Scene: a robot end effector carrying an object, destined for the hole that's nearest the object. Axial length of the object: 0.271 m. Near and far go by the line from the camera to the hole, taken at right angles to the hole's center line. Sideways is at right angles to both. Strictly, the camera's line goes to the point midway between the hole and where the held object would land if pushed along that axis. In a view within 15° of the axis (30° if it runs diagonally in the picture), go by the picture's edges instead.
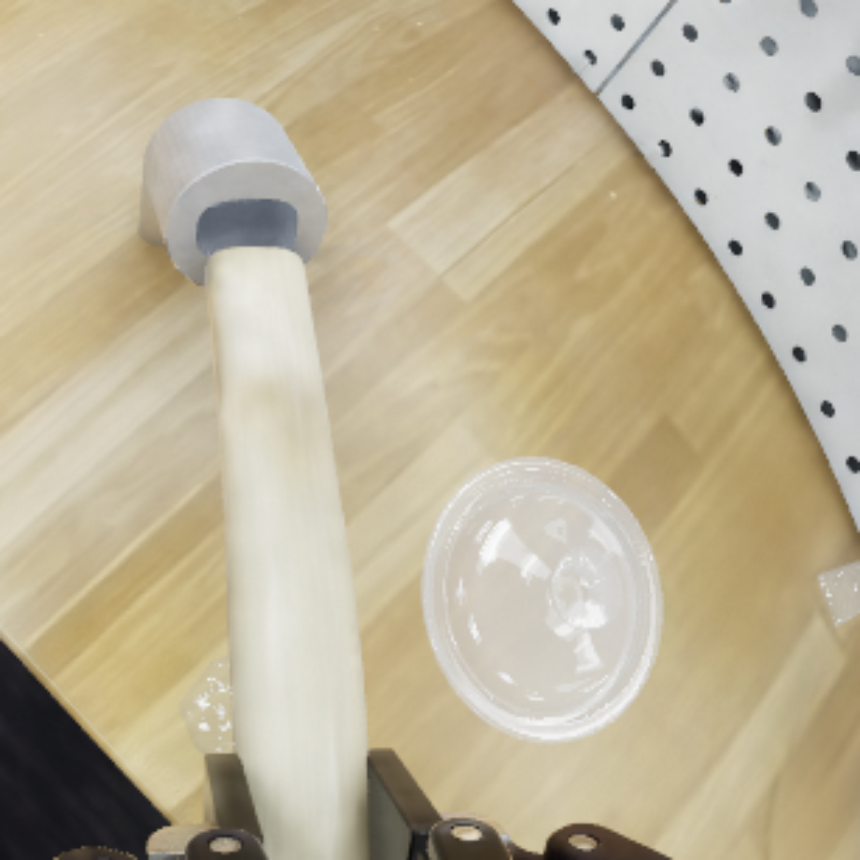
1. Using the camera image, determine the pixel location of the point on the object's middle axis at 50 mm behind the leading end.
(271, 410)

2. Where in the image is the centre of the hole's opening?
(247, 230)

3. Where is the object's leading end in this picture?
(253, 268)

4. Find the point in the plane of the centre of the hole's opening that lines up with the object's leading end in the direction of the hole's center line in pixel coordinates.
(251, 264)

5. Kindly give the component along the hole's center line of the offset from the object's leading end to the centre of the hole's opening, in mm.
2.4 mm

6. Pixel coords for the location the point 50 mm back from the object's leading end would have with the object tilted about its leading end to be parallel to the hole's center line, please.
(301, 391)

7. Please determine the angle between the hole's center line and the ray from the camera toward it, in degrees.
36°

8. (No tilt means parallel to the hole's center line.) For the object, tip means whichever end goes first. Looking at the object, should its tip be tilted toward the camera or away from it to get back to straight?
away

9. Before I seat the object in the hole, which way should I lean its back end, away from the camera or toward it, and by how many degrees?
Toward the camera, by 5 degrees.

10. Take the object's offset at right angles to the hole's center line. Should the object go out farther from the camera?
No

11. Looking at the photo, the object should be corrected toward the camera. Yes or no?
Yes

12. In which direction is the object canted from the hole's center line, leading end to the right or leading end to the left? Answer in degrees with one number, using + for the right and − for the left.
10

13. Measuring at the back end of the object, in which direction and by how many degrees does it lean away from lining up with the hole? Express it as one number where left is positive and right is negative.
+10°
